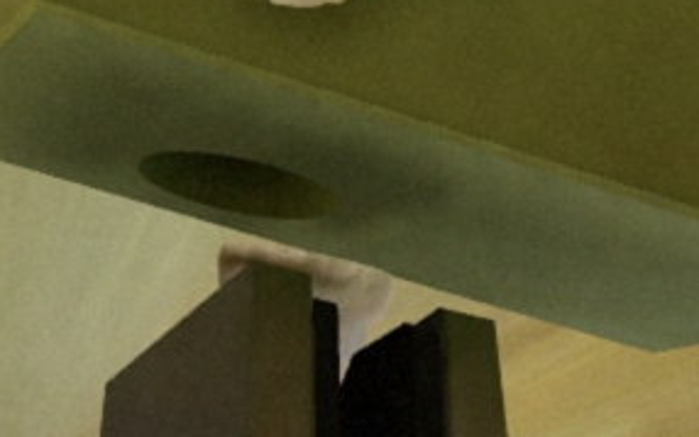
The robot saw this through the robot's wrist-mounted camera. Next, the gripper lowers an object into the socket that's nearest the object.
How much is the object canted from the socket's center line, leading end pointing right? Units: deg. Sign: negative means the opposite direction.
-1
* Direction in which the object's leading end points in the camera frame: [0.19, -0.94, 0.28]
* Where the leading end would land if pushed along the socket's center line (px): [316, 212]
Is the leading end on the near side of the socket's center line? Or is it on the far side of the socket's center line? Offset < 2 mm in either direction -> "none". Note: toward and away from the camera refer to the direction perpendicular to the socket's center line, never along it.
Far side
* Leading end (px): [307, 262]
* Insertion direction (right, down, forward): [0.20, -0.90, 0.39]
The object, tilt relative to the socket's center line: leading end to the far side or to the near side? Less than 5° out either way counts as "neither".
Near side
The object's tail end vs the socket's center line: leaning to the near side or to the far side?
Far side
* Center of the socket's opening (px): [238, 186]
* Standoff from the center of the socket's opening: 3.5 mm
